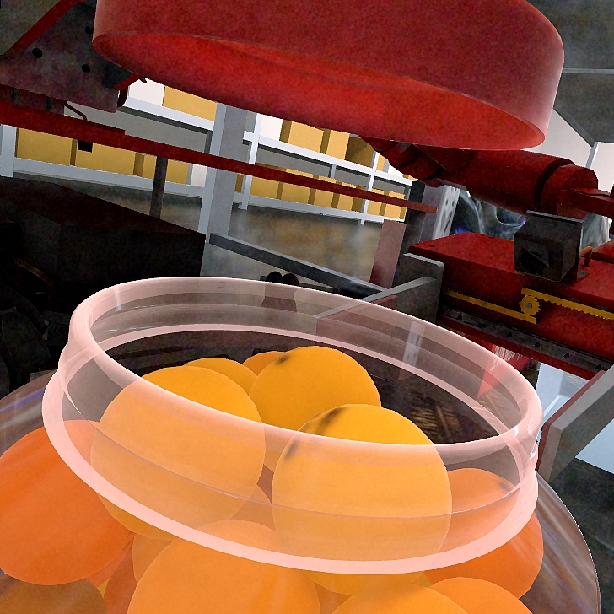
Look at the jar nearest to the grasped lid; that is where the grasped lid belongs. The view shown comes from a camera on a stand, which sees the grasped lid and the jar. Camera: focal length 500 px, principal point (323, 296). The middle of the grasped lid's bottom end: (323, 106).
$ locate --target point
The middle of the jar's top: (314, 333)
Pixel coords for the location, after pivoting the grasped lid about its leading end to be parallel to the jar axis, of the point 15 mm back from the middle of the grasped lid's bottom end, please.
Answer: (333, 53)

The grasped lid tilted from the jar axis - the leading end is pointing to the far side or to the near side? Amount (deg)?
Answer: 0.7 deg to the far side

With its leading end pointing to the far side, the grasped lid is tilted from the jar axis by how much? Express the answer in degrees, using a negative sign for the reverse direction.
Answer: 0.7

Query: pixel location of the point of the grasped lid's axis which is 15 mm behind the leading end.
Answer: (332, 53)

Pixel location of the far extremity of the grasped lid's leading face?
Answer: (323, 128)

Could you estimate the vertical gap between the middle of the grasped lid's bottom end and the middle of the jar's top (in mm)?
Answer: 62.8

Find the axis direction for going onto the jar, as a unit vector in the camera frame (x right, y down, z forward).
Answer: [-0.20, 0.96, 0.21]

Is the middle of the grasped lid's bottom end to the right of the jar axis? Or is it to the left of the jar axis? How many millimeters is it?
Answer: 10.5 mm left

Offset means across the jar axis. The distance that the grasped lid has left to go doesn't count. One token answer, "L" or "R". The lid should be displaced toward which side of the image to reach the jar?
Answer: R

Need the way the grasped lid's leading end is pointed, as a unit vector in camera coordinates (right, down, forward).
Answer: [-0.19, 0.96, 0.22]

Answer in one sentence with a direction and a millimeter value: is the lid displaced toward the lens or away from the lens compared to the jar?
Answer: It is displaced 24.4 mm away from the lens.

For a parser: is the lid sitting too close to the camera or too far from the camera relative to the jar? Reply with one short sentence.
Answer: It is too far from the camera.

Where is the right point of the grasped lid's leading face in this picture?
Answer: (526, 148)

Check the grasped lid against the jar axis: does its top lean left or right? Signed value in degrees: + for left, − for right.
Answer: 0.6

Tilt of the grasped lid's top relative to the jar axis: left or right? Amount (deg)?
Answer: 0.6 deg left

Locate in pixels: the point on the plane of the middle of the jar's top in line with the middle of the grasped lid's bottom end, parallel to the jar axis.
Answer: (284, 305)
